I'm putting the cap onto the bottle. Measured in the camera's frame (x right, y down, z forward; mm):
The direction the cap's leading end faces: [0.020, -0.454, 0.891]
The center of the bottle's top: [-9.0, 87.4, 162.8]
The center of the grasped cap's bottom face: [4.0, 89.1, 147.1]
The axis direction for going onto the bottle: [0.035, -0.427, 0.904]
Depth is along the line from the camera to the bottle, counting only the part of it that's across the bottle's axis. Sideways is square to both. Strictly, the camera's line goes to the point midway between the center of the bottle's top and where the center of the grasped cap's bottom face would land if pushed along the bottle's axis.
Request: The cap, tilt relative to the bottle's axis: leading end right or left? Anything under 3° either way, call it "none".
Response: none
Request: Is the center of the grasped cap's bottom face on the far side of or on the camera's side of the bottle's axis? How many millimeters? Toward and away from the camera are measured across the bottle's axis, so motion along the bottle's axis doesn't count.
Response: 5.7 mm to the camera's side
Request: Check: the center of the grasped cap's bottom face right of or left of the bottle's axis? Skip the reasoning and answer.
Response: right
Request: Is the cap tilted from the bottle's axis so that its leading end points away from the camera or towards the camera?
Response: towards
